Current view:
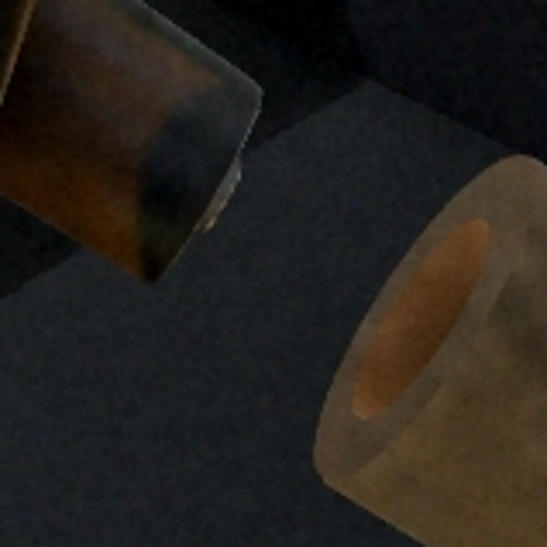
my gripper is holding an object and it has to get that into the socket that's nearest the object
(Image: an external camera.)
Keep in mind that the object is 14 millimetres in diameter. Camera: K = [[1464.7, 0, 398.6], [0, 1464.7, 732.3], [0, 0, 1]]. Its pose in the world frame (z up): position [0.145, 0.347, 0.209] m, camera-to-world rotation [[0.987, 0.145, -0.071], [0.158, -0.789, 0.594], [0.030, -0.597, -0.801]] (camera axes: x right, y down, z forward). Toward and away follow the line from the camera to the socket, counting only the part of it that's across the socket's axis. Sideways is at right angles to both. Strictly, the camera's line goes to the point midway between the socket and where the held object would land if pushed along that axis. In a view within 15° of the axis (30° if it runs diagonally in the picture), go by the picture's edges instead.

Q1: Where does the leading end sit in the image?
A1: (223, 201)
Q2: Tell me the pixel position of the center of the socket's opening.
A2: (417, 319)
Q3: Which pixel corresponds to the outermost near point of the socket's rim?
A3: (446, 338)
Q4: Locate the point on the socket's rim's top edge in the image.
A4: (482, 218)
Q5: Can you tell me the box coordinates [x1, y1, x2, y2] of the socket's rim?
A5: [352, 218, 489, 418]
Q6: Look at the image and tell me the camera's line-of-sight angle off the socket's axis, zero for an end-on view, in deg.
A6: 73.9 deg
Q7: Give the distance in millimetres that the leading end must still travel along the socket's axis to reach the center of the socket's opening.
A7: 14.4 mm
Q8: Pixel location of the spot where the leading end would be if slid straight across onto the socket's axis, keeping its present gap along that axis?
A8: (233, 191)
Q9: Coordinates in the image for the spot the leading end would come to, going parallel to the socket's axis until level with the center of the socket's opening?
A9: (405, 326)
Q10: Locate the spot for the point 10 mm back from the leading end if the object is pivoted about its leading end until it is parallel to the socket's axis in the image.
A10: (83, 104)
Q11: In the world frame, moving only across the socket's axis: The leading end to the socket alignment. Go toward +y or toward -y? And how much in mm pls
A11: -y, 0.8 mm
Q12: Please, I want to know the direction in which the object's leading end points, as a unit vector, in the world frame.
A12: [0.85, 0.00, -0.53]
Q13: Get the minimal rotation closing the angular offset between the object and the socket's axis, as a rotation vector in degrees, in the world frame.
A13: [1, 2, 1]
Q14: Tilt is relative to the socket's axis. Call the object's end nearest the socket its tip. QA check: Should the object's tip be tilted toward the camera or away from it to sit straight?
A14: The tip should be tilted 2.2° away from the camera.
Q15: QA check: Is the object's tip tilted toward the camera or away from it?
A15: The tip is tilted 2.2° toward the camera.
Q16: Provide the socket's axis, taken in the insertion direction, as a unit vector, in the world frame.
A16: [0.83, 0.02, -0.56]
